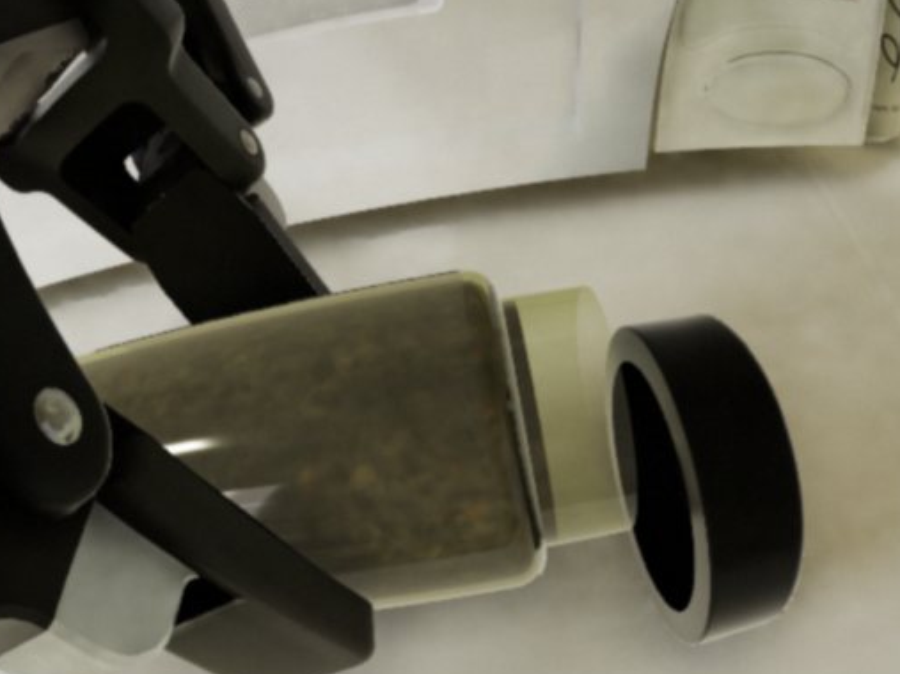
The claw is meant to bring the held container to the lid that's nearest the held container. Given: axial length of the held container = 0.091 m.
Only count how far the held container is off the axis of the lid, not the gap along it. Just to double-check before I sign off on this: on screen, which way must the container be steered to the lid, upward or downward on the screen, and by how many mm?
Downward, 12.0 mm
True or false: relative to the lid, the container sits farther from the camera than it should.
True
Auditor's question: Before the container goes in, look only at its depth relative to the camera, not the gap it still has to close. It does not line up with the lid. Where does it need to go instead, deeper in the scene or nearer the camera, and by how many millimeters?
Nearer the camera, 2.4 mm
